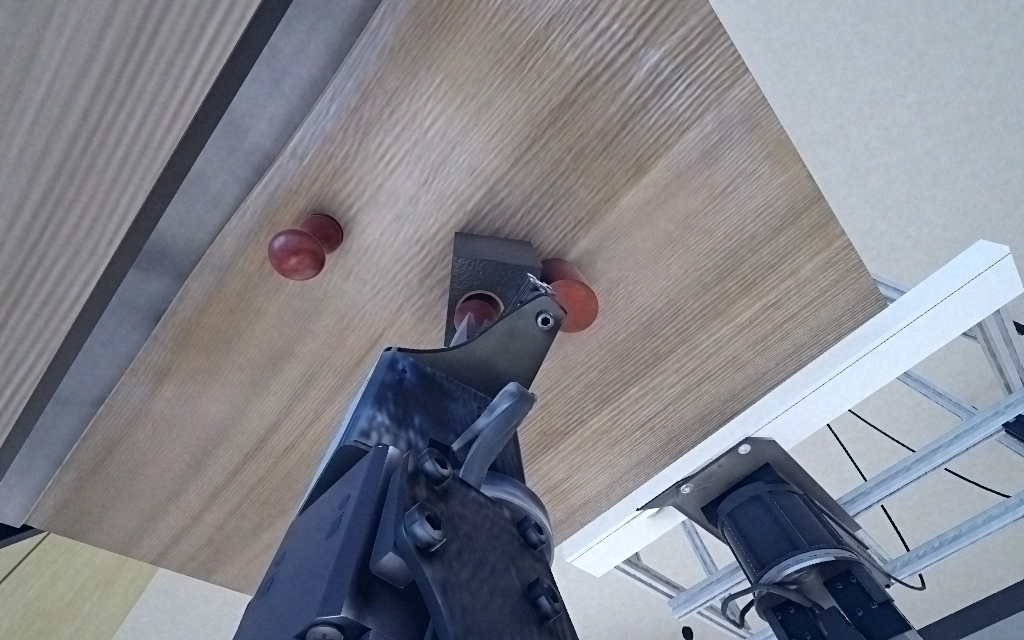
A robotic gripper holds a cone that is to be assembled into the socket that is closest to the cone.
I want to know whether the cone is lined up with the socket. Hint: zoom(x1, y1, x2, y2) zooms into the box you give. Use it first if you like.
zoom(430, 270, 530, 370)
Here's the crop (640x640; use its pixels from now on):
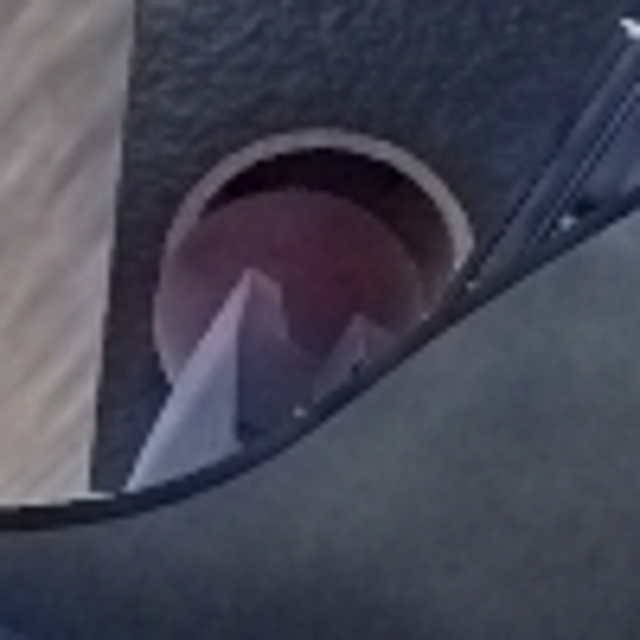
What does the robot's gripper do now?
Swing the cone's back end 8 degrees away from the camera, pivoting on its leading end. Move the cone 3.0 mm right and 2.0 mm toward the camera. Then slide it straight in.
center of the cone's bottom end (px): x=290, y=317
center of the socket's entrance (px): x=320, y=274
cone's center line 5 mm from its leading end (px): x=291, y=335
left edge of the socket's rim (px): x=181, y=282
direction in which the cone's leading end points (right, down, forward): [-0.11, -0.33, 0.94]
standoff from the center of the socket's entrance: 4.4 mm
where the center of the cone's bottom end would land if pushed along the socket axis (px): x=289, y=295
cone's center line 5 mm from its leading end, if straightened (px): x=291, y=342
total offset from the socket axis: 3.6 mm
